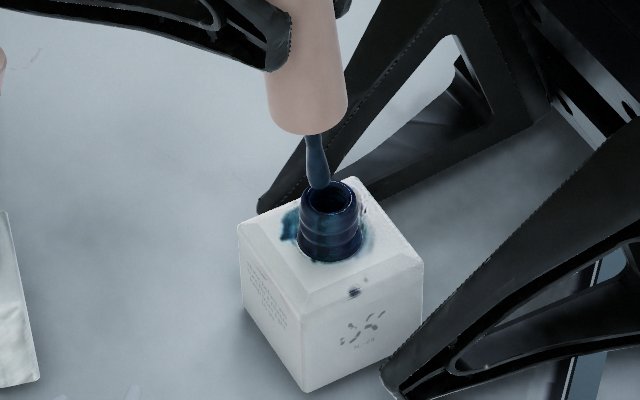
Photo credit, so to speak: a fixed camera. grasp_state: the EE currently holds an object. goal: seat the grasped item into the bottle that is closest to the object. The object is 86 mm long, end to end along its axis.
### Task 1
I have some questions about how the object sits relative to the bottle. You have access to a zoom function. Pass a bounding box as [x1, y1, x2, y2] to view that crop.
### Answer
[250, 90, 440, 280]
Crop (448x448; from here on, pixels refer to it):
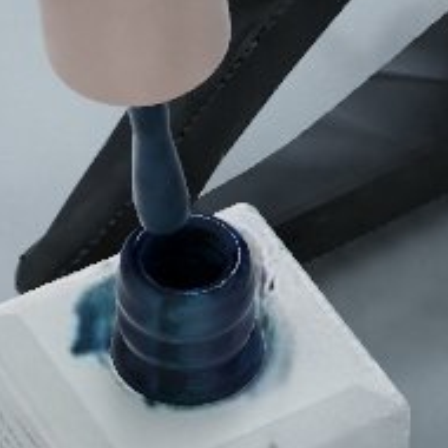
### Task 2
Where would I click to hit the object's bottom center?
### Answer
[165, 222]
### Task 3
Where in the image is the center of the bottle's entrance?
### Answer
[185, 253]
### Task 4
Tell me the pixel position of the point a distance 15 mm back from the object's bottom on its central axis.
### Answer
[148, 112]
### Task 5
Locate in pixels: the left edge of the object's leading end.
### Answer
[139, 223]
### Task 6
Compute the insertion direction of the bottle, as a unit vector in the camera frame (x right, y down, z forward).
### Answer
[0.02, 0.67, 0.74]
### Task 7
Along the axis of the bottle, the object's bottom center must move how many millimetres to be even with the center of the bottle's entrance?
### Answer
2.8 mm
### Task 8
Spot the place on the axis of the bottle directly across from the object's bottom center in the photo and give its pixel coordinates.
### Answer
[184, 231]
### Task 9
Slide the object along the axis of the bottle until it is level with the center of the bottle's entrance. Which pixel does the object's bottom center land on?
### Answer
[165, 243]
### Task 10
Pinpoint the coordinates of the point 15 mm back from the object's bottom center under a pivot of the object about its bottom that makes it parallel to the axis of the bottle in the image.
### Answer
[161, 101]
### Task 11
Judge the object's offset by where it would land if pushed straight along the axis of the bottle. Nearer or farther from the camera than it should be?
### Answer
farther
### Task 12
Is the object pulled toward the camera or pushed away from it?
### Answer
pushed
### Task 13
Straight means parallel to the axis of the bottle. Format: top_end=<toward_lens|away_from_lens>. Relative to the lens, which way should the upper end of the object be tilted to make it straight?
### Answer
top_end=away_from_lens
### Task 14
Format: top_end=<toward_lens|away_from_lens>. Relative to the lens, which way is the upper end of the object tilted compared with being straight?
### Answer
top_end=toward_lens
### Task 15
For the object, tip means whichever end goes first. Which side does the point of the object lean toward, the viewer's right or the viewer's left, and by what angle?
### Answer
The viewer's right, 4°
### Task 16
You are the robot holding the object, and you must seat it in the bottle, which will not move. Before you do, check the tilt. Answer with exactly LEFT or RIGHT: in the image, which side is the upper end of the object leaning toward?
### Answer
LEFT
